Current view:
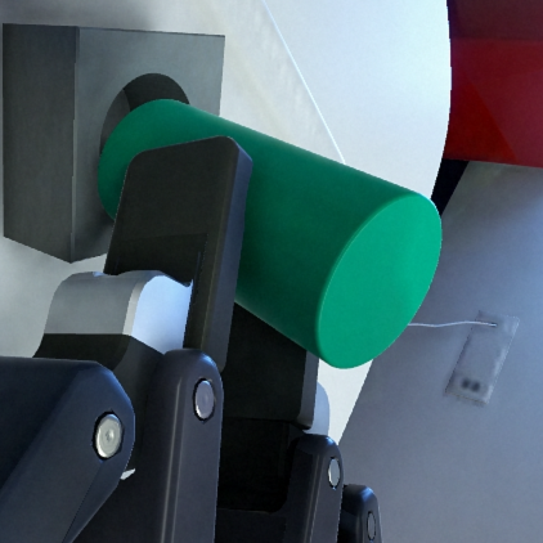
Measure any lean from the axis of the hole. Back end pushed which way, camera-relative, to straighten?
Away from the camera.
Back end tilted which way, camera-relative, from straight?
Toward the camera.
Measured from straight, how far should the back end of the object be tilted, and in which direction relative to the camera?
7.8°, away from the camera
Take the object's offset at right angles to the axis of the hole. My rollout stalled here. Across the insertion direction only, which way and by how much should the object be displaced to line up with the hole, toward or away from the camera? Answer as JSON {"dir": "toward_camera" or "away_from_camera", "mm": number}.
{"dir": "away_from_camera", "mm": 3.9}
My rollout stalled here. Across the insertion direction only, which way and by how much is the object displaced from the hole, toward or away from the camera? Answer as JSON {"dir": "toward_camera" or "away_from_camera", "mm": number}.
{"dir": "toward_camera", "mm": 3.9}
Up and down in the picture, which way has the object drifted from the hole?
Down
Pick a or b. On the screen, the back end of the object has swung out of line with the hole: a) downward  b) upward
a
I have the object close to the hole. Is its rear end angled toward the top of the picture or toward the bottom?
Bottom
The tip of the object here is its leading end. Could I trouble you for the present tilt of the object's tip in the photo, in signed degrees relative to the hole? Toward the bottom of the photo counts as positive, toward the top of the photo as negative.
-9.6°
